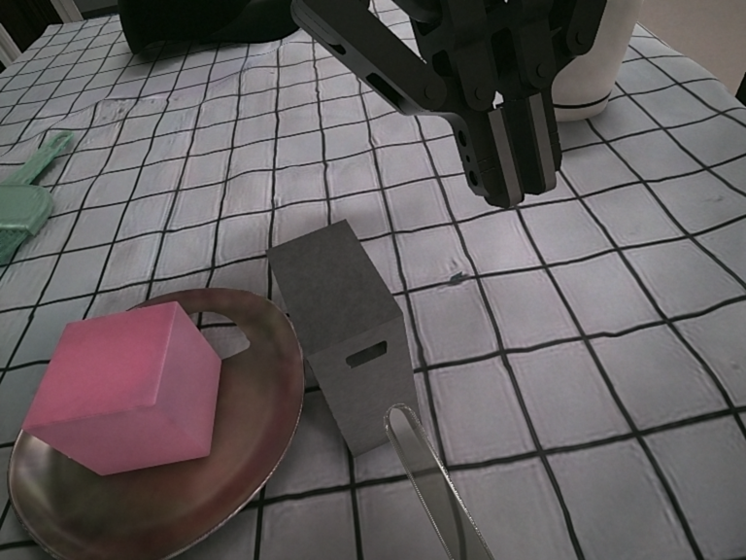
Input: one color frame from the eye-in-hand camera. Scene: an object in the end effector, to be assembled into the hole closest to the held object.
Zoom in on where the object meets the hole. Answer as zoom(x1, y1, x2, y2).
zoom(240, 320, 480, 560)
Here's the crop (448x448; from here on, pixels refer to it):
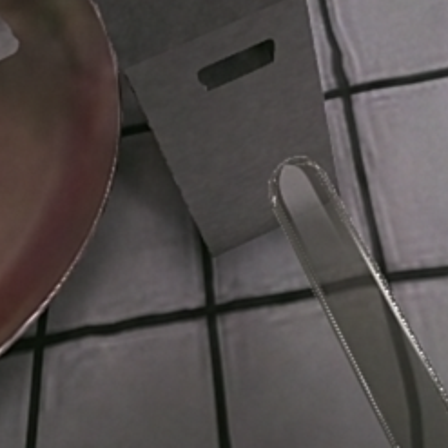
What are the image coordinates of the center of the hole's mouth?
(237, 65)
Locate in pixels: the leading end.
(286, 164)
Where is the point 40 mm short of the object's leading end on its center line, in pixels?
(410, 399)
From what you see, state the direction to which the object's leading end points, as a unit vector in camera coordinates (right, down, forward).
[-0.40, -0.62, 0.67]
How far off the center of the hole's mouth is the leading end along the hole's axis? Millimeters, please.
15 mm
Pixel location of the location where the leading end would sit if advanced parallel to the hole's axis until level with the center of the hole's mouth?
(251, 93)
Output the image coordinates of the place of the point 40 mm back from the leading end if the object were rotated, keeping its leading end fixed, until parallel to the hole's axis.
(405, 404)
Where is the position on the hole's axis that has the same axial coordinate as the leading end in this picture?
(273, 137)
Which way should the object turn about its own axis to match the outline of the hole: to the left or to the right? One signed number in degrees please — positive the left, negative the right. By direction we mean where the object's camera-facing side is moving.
-18.6
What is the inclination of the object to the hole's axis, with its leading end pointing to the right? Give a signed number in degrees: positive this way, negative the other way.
-1.3
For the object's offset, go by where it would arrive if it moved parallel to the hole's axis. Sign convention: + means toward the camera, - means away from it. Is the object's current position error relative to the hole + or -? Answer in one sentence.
The error is -.
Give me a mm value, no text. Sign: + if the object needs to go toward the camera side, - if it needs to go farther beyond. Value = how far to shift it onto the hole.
10
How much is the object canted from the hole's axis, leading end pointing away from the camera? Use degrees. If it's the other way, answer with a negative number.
1.2
